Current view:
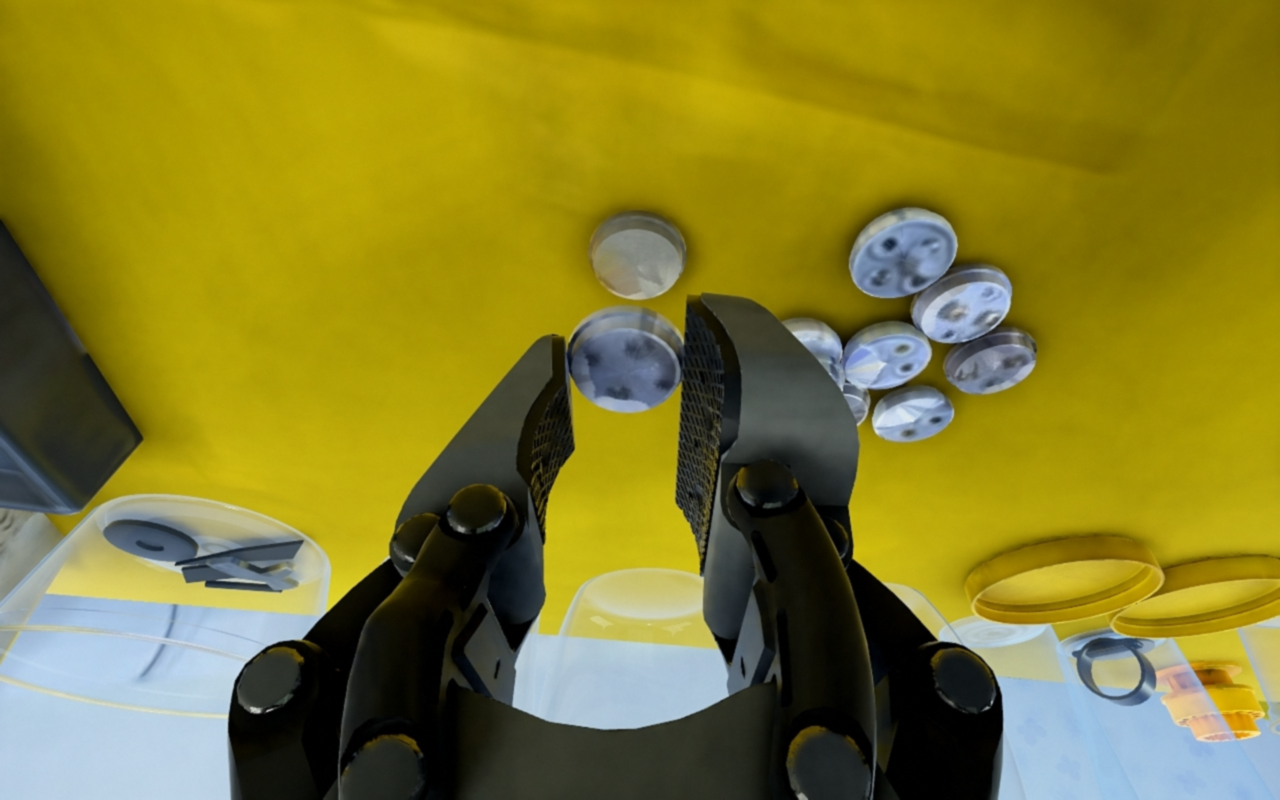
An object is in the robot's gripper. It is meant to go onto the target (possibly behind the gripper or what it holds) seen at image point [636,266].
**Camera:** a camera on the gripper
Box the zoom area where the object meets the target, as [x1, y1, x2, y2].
[410, 70, 780, 440]
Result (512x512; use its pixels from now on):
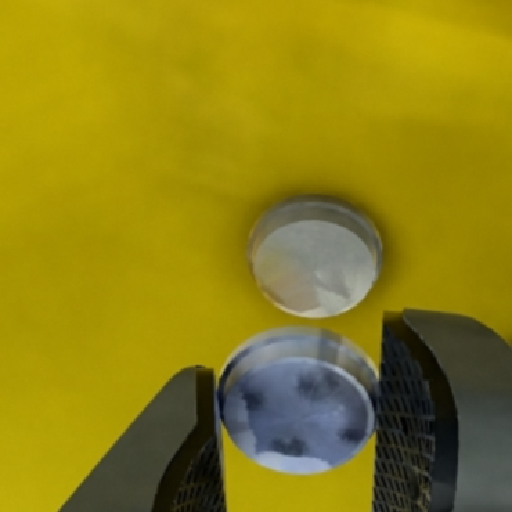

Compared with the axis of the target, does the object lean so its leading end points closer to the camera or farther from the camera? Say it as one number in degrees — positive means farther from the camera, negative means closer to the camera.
8.7

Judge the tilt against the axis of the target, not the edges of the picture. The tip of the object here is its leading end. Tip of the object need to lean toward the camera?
Yes

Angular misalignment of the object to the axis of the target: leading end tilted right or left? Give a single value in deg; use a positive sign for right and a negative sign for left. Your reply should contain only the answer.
1.1

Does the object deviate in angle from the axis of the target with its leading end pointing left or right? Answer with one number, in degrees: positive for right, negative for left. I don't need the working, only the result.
1.1

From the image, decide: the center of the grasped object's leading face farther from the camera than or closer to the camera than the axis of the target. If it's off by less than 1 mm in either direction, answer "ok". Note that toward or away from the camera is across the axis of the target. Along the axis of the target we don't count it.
closer

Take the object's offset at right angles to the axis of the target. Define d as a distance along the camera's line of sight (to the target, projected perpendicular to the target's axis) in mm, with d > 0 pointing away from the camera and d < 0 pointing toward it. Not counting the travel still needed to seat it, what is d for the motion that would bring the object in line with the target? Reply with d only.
4.6

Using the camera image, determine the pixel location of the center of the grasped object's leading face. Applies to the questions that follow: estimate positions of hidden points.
[300, 392]

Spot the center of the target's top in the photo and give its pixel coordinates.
[313, 272]

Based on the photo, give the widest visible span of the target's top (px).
123 px

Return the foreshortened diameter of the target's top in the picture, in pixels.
98 px

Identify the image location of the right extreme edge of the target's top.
[375, 274]

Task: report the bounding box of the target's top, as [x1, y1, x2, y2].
[252, 219, 375, 318]

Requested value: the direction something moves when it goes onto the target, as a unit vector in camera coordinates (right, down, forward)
[0.02, -0.77, 0.63]

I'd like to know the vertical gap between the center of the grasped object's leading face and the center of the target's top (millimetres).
36.1 mm

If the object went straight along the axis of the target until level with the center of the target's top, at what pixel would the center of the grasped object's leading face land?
[306, 251]
